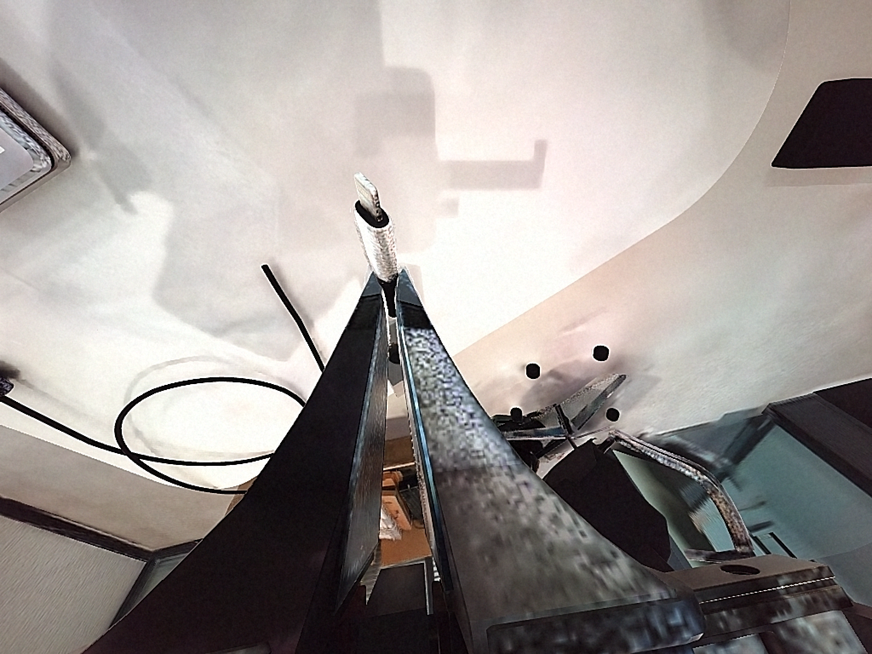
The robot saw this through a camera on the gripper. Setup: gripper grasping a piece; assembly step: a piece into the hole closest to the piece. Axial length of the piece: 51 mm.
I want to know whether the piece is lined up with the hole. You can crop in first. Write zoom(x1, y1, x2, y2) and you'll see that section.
zoom(300, 240, 450, 390)
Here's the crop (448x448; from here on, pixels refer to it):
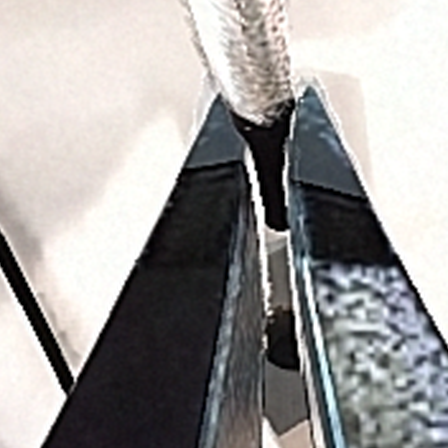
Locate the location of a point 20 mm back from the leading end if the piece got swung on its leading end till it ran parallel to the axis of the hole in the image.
(261, 118)
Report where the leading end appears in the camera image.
(281, 216)
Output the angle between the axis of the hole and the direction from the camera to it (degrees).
21
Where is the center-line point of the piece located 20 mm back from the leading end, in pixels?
(259, 117)
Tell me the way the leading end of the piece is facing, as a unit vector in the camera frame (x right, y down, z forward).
[-0.03, 0.43, 0.90]
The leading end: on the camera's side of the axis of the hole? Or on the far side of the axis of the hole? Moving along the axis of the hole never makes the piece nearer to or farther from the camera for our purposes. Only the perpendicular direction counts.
far side
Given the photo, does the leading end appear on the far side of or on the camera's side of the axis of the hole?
far side
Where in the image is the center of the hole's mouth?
(293, 336)
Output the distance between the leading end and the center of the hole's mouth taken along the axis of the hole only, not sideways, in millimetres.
27.9
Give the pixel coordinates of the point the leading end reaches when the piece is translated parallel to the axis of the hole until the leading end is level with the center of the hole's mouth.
(300, 304)
